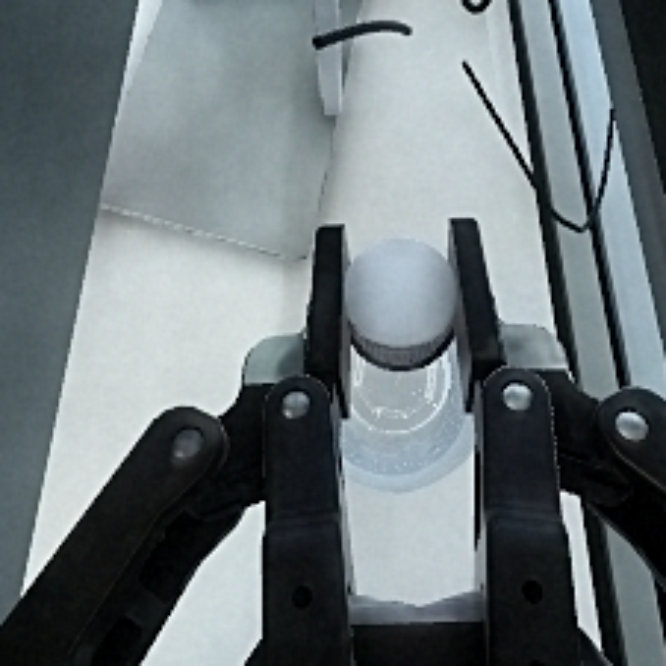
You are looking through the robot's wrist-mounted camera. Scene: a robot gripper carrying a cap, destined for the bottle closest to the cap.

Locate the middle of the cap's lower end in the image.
(400, 313)
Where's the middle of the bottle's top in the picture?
(395, 372)
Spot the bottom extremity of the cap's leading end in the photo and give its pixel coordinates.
(400, 372)
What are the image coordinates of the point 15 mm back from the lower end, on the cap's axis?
(400, 292)
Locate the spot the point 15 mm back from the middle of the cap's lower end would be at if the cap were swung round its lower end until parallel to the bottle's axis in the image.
(401, 302)
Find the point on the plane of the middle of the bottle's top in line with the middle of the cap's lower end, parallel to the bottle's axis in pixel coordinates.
(399, 321)
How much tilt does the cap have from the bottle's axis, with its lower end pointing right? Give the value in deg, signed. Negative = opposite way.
1
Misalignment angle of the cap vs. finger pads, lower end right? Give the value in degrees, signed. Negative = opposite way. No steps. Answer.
0
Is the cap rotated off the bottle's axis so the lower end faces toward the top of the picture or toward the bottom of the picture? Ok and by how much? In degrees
Down, 9 degrees
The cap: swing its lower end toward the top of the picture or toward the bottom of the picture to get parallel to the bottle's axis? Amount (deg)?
Up, 9 degrees
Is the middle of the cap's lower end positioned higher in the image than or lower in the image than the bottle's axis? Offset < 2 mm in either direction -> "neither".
Higher
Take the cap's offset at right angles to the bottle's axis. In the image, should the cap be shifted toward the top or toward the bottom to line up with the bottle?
Toward the bottom
